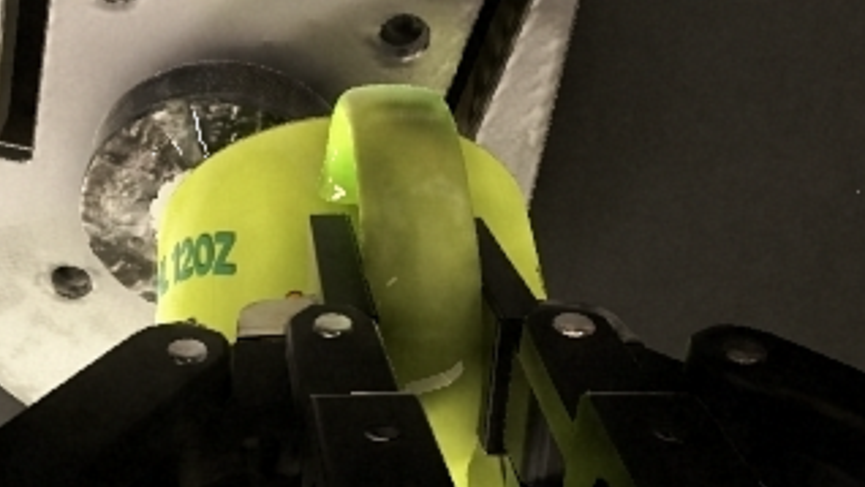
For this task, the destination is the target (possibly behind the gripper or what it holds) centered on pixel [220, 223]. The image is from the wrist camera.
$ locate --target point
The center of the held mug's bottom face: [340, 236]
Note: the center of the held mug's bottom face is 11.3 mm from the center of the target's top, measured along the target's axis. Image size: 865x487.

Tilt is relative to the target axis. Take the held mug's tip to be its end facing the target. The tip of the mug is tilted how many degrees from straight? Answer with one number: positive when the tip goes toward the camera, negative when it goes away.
+13°

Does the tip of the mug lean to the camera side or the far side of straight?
It leans to the camera side, by 13°.

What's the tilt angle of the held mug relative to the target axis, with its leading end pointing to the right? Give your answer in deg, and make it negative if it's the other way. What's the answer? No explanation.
-3

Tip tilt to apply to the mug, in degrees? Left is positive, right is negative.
-3°

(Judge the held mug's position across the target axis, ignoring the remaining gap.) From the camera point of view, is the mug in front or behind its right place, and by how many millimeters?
In front, 6 mm

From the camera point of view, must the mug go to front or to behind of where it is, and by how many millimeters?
To behind, 6 mm
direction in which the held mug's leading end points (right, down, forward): [0.00, -0.74, 0.67]
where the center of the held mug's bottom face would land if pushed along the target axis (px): [338, 207]
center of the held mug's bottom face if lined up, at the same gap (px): [217, 253]
